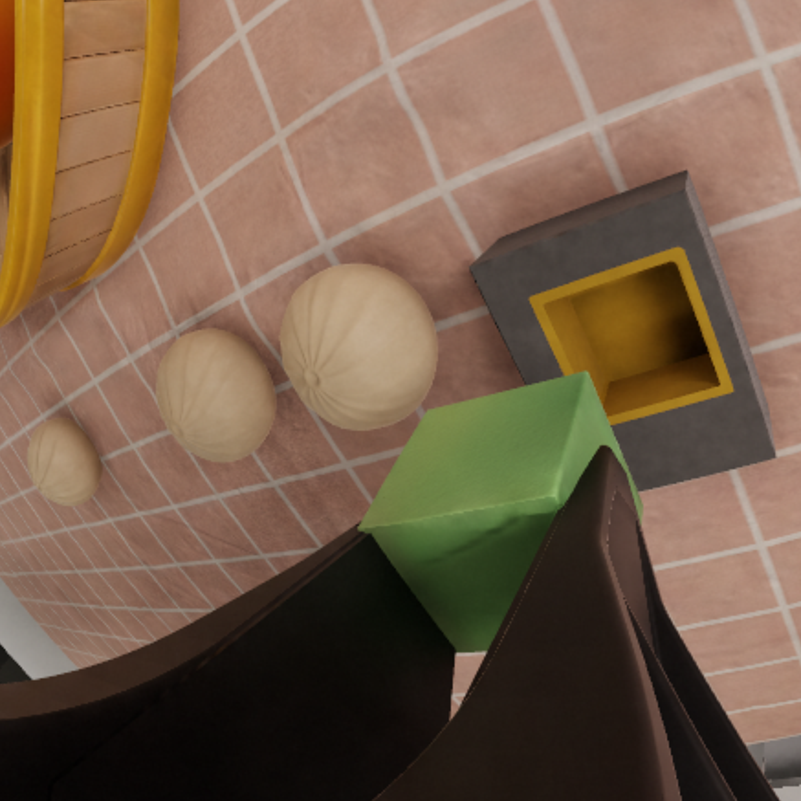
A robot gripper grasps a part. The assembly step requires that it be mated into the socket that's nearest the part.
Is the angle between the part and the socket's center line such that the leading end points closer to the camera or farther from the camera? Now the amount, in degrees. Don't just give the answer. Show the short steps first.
If it were straight, the part would be seen about 40° from end-on
It's seen about 41° from end-on
Its tail end leans 41 - 40 = 1° farther from the camera, so its leading end points closer to the camera
=> closer, 1 degree

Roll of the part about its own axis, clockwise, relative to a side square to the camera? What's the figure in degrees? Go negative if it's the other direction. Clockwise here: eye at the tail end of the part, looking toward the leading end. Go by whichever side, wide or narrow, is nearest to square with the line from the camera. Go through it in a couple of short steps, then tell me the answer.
Across its leading end, its midline runs from (463, 474) to (618, 442)
Square to the camera, that would run from (455, 437) to (619, 480)
So it's rolled about 34° counterclockwise
=> -34

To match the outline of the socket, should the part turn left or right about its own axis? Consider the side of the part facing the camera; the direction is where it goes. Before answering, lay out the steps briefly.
Across its leading end, its midline runs from (463, 474) to (618, 442)
Matched to the socket, that would run from (465, 478) to (616, 438)
So it's rolled about 4° right
=> left

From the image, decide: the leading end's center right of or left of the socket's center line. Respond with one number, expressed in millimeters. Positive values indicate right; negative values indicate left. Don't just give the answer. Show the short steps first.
Leading end at (537, 460), socket at (632, 345)
Gap along the axis ≈ 43.3 mm
Pushed straight in, it lands at (577, 360)
Its miss has a component of 48.7 px left
Scale that way ≈ 3.93 px/mm
Offset = 48.7 / 3.93 = 12.4 mm
=> -12.4

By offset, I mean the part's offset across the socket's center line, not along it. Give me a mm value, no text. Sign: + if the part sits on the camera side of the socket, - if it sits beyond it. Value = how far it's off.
-9.0

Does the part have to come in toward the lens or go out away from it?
in

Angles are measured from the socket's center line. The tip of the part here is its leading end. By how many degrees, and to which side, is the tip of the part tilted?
5° to the left

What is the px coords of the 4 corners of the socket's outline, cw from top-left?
(542, 303), (675, 259), (721, 385), (596, 419)

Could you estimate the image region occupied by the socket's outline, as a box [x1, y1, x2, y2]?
[542, 259, 721, 419]

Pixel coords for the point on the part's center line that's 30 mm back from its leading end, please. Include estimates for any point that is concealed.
(508, 575)

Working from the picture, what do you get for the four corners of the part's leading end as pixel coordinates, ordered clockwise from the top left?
(425, 408), (588, 368), (644, 505), (497, 531)

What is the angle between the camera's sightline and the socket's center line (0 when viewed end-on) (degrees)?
27 degrees

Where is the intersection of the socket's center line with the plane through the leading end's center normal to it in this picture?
(608, 445)

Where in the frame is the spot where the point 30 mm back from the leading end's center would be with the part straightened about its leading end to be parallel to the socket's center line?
(494, 568)
